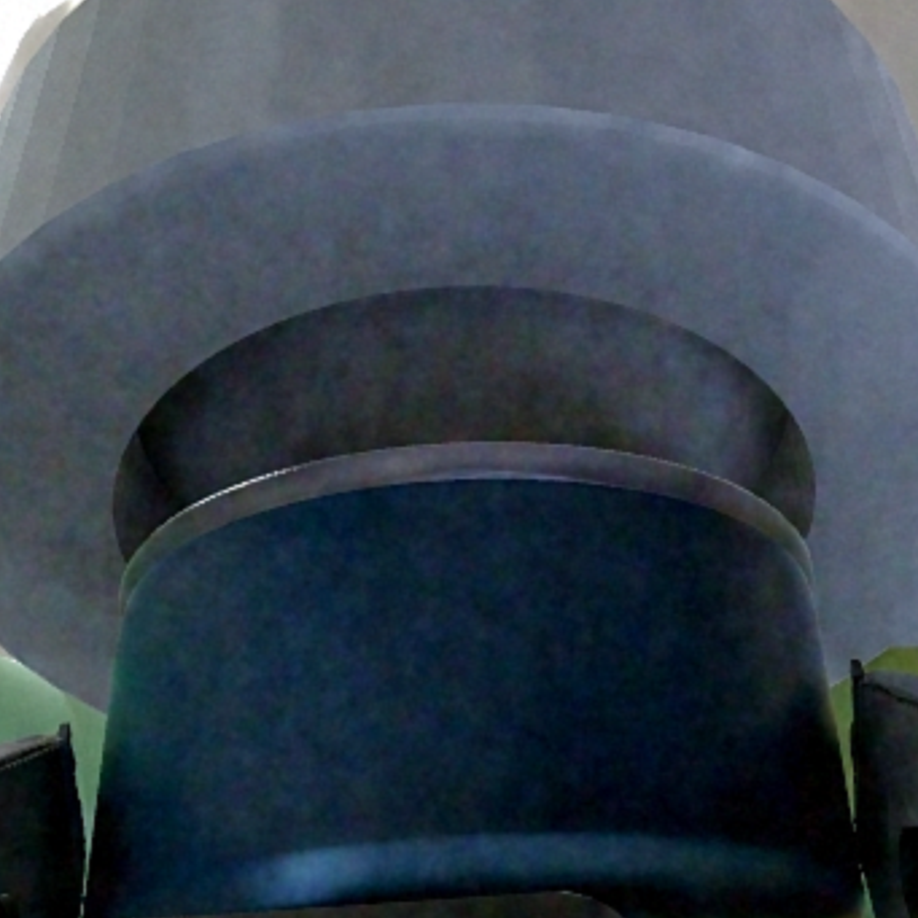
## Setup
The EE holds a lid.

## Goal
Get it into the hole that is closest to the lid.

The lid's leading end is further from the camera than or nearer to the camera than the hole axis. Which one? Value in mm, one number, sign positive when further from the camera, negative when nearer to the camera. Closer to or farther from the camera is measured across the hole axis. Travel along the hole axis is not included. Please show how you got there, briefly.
Leading end at (471, 594), hole at (469, 531)
Gap along the axis ≈ 8.5 mm
Pushed straight in, it lands at (469, 527)
Its miss has a component of 3.6 px nearer to the camera
Scale that way ≈ 5.49 px/mm
Offset = 3.6 / 5.49 = 0.7 mm
Final answer: -0.7
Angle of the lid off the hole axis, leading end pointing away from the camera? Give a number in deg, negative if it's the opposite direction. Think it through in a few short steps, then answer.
Leading end at (471, 594)
20 mm back along its center line: (475, 787)
If it were straight, that would be at (475, 770)
The difference has a component of 20.7 px further from the camera
At about 5.0 px/mm, that's 20.7 / 5.0 = 4.1 mm
Its rear end leans asin(4.1 / 20) = 12° that way, so its leading end points nearer to the camera
Final answer: -12
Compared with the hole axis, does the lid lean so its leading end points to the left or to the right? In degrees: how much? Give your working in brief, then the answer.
Leading end at (471, 594)
20 mm back along its center line: (475, 787)
If it were straight, that would be at (475, 770)
The difference has a component of 0.2 px to the right
At about 10.36 px/mm, that's 0.2 / 10.36 = 0.0 mm
Its rear end leans asin(0.0 / 20) = 0° that way
Final answer: 0°
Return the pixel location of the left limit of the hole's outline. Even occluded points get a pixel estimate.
(117, 542)
